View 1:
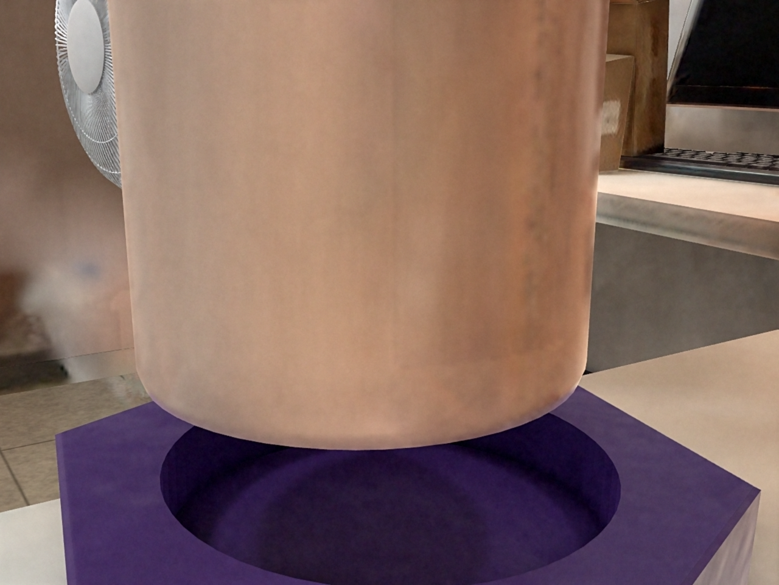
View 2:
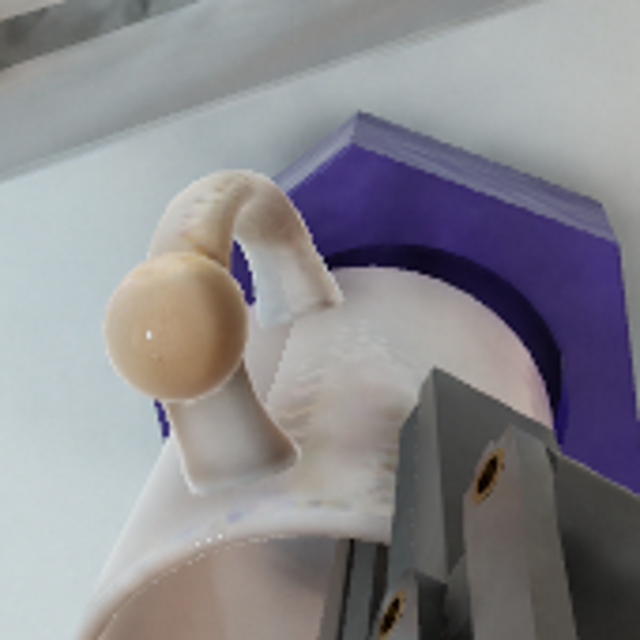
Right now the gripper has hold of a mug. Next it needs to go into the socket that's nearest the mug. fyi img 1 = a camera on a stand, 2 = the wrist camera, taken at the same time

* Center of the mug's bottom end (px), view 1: [363, 364]
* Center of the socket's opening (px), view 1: [390, 458]
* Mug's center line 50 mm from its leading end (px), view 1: [361, 93]
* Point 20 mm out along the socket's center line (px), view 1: [393, 358]
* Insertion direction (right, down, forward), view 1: [-0.02, 0.97, 0.25]
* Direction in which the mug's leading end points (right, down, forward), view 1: [0.00, 0.97, 0.25]
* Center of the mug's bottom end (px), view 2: [372, 427]
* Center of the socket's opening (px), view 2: [396, 406]
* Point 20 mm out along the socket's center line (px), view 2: [392, 449]
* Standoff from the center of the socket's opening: 17.7 mm
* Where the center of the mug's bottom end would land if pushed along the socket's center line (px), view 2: [376, 390]
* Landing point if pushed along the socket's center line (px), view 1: [361, 450]
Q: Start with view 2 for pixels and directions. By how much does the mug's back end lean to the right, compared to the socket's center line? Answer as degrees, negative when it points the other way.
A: -1
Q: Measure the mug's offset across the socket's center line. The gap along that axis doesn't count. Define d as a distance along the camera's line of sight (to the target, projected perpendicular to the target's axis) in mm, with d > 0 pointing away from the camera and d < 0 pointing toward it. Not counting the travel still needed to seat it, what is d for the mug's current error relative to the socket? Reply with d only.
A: -3.8
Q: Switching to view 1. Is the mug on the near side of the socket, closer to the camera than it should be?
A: No
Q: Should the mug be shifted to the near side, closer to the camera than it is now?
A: Yes
